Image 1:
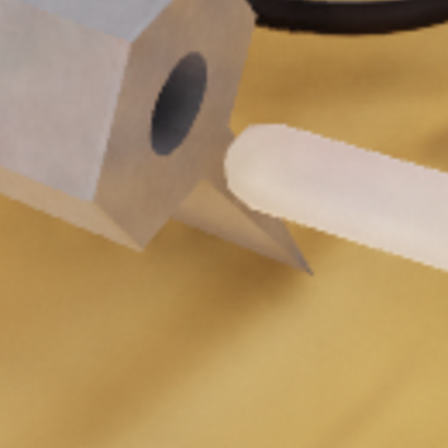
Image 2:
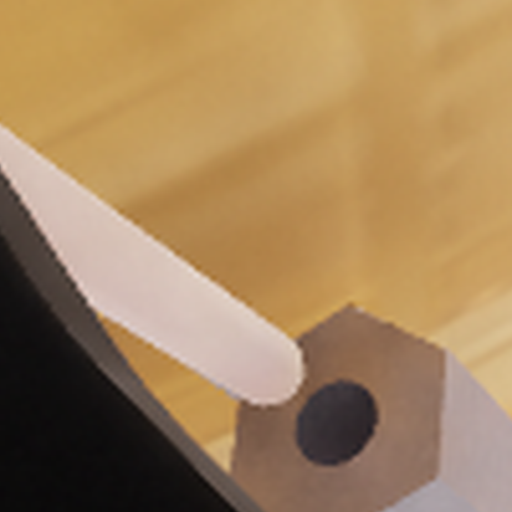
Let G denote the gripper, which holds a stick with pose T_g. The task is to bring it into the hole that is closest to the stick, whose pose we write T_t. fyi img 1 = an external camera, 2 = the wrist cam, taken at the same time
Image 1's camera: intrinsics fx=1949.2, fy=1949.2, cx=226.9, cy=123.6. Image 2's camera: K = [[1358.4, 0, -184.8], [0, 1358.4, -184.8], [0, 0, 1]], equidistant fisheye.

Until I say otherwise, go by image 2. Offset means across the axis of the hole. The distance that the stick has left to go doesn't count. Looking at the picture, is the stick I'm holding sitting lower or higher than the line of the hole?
higher
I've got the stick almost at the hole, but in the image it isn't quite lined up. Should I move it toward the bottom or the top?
bottom
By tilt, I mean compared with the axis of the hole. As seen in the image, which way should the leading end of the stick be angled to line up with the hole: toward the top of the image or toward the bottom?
bottom
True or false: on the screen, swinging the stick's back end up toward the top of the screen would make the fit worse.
False
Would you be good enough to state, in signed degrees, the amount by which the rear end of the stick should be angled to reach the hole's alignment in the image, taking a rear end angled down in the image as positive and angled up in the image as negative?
-4°
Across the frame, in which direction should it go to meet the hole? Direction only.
right
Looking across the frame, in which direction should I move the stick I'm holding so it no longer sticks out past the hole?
To the right.
